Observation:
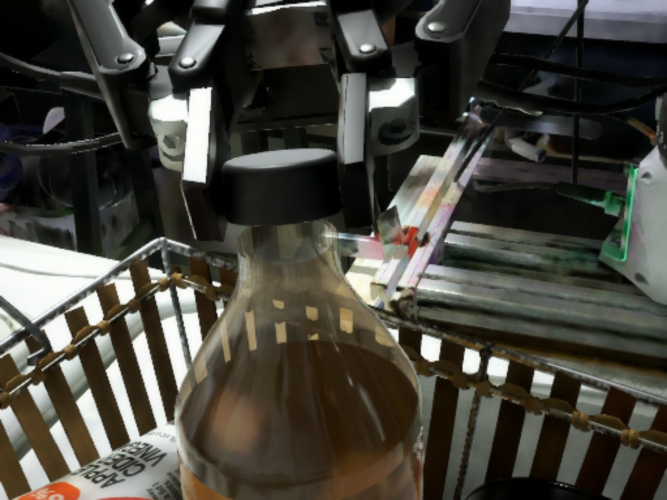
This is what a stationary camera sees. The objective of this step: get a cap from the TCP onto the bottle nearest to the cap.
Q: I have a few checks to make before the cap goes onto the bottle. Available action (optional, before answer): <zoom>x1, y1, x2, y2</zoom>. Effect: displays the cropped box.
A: <zoom>200, 140, 370, 310</zoom>
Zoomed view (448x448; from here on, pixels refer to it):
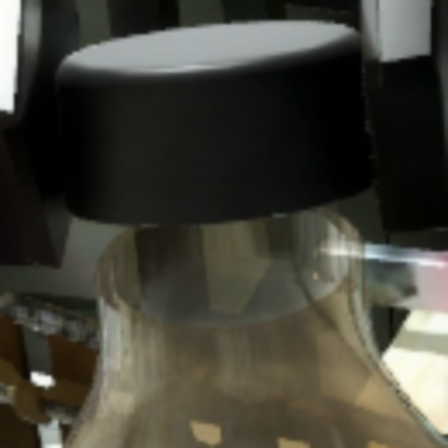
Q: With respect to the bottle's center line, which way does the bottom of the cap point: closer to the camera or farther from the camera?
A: Closer
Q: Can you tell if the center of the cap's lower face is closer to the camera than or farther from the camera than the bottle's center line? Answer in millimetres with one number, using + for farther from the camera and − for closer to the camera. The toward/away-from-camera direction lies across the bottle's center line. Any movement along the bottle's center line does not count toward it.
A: 0.6
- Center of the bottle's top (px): (231, 262)
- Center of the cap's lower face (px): (223, 191)
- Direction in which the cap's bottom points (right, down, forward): [0.09, 0.97, 0.24]
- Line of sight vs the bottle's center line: 59°
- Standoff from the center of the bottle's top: 7.4 mm
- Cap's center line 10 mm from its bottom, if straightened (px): (215, 97)
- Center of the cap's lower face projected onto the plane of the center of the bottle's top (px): (229, 259)
